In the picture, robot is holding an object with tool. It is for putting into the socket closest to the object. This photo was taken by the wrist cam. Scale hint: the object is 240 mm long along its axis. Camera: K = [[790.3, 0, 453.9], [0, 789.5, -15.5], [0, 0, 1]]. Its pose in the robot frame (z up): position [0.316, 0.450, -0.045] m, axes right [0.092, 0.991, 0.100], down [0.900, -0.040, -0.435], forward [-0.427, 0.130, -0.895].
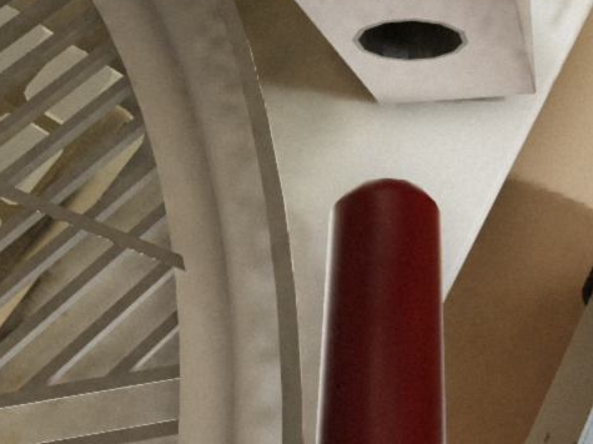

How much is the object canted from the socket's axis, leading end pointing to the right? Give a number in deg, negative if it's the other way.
0
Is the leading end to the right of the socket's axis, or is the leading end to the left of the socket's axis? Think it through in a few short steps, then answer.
Leading end at [385, 191], socket at [410, 41]
Gap along the axis ≈ 30.5 mm
Pushed straight in, it lands at [389, 43]
Its miss has a component of 21.5 px to the left
Scale that way ≈ 4.81 px/mm
Offset = 21.5 / 4.81 = 4.5 mm
=> Left
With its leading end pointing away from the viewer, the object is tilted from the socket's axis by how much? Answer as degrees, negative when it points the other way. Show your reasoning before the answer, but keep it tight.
If it were straight, the object would be seen about 79° from end-on
It's seen about 69° from end-on
Its back end leans 79 - 69 = 10° toward the viewer, so its leading end points away from the viewer
=> 10
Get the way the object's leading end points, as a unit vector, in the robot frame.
[-0.98, 0.07, -0.17]
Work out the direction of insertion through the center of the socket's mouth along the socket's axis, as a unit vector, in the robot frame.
[-1.00, 0.08, 0.00]
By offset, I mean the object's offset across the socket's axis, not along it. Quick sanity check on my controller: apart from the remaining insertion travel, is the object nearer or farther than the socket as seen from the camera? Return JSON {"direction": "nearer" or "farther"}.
{"direction": "farther"}
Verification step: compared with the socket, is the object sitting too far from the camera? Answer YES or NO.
YES
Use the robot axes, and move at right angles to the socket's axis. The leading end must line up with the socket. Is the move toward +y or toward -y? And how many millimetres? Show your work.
Move to the right ≈ 4.5 mm, along [0.08, 1.00, 0.03]
Move away from the viewer ≈ -1.6 mm, along [0.00, 0.03, -1.00]
y: 4.5 × 1.0 + -1.6 × 0.03 = 4.5 mm
=> +y, 4.5 mm
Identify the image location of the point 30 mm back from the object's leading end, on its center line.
[382, 361]
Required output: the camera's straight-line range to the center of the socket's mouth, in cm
16.5 cm
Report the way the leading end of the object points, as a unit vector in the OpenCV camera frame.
[-0.03, -0.81, 0.58]
